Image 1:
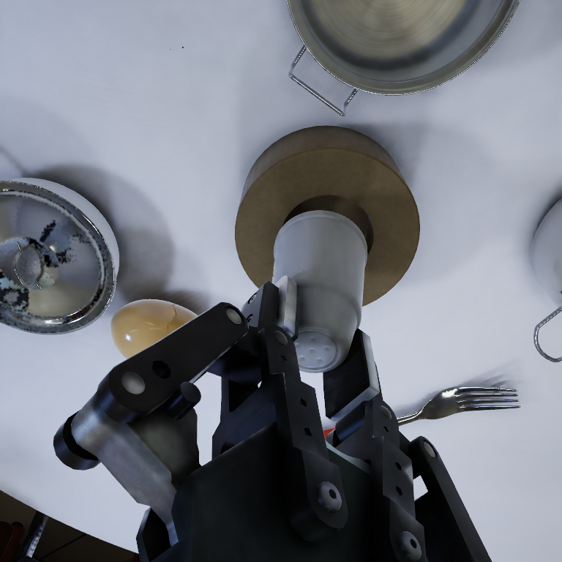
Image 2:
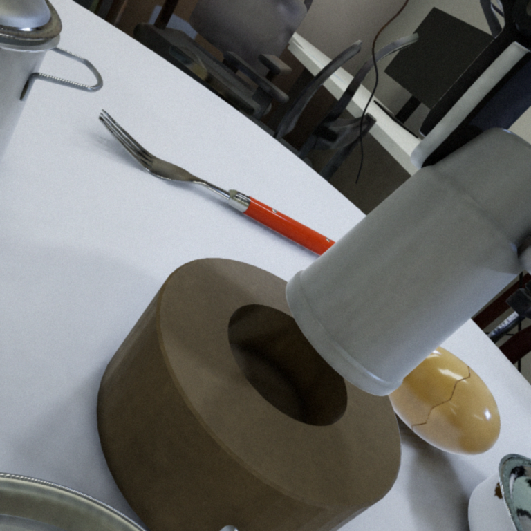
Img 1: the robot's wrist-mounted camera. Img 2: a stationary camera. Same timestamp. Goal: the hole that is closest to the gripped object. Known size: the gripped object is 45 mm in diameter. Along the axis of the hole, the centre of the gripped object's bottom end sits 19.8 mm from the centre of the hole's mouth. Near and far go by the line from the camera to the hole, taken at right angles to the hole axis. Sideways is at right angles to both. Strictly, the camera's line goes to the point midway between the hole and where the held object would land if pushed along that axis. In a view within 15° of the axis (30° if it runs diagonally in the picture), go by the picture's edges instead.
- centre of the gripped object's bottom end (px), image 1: x=320, y=249
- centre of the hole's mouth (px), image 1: x=326, y=238
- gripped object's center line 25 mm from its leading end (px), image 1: x=317, y=279
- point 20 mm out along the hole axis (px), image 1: x=328, y=256
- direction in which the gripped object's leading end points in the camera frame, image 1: [0.11, -0.59, 0.80]
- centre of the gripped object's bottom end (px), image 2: x=337, y=335
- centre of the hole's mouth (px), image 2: x=290, y=359
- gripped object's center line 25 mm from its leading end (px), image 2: x=398, y=281
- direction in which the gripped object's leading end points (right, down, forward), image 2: [-0.65, 0.68, 0.34]
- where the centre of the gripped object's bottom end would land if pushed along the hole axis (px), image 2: x=299, y=373
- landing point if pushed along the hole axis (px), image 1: x=318, y=232

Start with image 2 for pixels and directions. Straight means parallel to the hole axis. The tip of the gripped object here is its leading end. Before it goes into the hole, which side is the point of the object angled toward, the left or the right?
It's angled toward the left.

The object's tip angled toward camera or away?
toward

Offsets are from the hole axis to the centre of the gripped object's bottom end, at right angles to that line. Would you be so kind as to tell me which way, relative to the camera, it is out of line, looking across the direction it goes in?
Toward the camera
